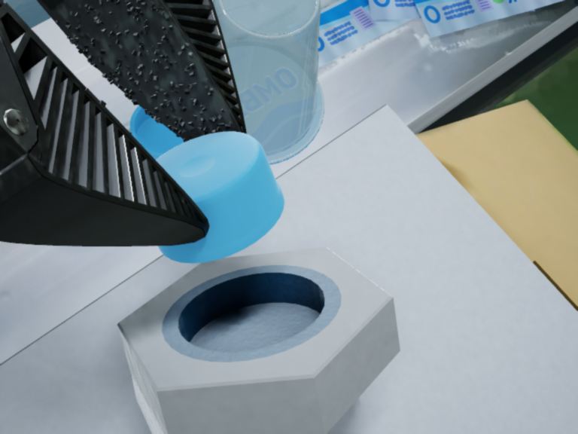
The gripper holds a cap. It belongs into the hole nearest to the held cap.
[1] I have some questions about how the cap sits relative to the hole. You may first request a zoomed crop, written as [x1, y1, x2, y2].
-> [60, 60, 420, 420]
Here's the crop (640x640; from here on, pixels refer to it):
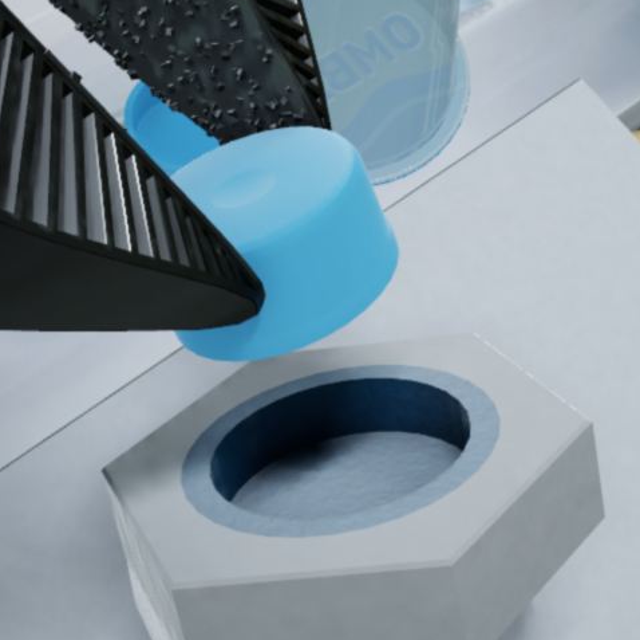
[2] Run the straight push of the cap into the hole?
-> Not yet. Tilt the cap's rear end 10° right and 9° away from the camera, pivoting on its leading end. Shift the cap 2.9 mm right. Then guide it straight in.
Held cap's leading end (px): x=285, y=282
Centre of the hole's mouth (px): x=340, y=443
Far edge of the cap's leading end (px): x=270, y=225
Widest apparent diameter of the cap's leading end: 239 px
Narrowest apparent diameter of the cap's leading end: 124 px
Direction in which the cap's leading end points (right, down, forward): [0.30, 0.78, 0.54]
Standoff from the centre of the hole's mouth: 26.4 mm
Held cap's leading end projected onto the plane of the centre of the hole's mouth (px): x=320, y=443
